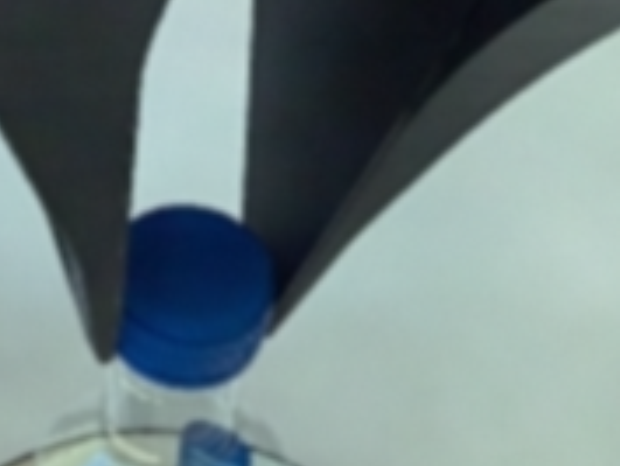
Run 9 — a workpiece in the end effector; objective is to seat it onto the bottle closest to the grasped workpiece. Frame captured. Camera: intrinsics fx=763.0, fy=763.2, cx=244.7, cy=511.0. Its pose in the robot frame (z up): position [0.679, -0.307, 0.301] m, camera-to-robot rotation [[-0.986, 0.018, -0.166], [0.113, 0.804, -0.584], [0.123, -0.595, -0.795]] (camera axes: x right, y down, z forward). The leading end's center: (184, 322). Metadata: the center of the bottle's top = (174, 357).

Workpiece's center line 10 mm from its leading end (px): (190, 289)
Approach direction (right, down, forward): [-0.12, 0.59, 0.79]
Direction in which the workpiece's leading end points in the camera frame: [-0.18, 0.38, 0.91]
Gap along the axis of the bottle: 0.7 cm
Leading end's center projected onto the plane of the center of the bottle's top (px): (182, 349)
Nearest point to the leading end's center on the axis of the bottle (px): (176, 330)
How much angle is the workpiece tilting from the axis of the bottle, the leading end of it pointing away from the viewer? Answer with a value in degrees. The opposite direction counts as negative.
14
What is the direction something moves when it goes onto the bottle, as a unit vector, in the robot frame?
[0.00, 0.00, -1.00]
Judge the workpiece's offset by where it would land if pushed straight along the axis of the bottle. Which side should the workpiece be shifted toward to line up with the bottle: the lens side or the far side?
the lens side
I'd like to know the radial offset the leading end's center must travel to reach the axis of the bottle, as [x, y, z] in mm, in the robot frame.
[1.7, 2.4, 0.0]
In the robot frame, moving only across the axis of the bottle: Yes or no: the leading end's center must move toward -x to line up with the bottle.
No
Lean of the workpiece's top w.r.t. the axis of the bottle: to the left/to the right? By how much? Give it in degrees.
3° right
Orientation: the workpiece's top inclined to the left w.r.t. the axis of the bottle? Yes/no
No
